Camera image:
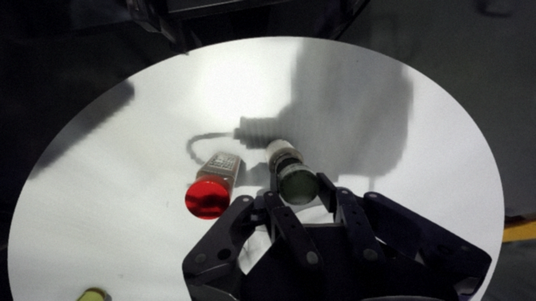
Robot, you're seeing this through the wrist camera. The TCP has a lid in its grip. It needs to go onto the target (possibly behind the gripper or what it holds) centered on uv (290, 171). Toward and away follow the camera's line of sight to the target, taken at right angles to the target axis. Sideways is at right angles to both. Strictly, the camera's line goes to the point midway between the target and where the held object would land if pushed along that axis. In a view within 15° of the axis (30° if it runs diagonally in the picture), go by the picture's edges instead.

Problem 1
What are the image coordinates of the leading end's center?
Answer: (296, 181)
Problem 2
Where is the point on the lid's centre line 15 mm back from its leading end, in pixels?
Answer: (299, 188)
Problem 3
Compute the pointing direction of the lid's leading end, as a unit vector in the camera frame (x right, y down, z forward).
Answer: [-0.02, -0.30, 0.95]
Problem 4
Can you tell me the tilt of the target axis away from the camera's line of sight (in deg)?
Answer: 25°
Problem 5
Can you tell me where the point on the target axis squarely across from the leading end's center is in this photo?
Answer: (295, 179)
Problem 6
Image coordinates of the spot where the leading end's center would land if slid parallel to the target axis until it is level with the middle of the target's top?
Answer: (291, 172)
